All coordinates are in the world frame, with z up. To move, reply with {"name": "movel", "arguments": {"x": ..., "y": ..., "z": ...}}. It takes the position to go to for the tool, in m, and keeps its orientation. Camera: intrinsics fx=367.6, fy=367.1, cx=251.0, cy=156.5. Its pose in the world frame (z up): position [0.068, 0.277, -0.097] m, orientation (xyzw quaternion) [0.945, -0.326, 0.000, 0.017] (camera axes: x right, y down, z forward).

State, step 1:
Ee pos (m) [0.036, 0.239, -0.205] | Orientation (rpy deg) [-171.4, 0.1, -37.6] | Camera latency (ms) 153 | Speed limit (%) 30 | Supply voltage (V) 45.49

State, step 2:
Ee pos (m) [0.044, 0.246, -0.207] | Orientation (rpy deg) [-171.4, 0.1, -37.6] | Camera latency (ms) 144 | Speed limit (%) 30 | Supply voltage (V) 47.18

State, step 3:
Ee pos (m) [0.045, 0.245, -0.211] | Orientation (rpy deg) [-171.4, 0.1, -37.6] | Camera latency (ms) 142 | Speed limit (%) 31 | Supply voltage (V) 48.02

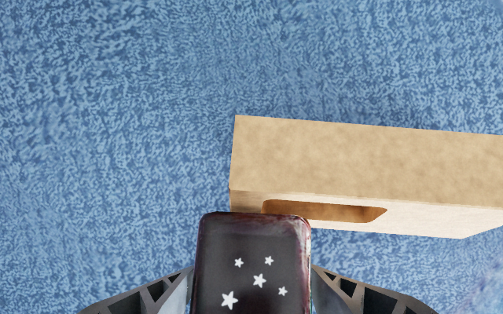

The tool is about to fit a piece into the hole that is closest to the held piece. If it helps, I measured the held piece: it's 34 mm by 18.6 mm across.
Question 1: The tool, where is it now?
[0.045, 0.245, -0.211]
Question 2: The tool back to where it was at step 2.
{"name": "movel", "arguments": {"x": 0.044, "y": 0.246, "z": -0.207}}
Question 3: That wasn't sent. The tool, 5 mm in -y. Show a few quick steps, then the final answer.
Now at [0.045, 0.245, -0.211]
Move by [0.000, -0.005, 0.000]
x: 0.045 + 0.000 = 0.045
y: 0.245 - 0.005 = 0.240
z: -0.211 + 0.000 = -0.211
Answer: {"name": "movel", "arguments": {"x": 0.045, "y": 0.240, "z": -0.211}}
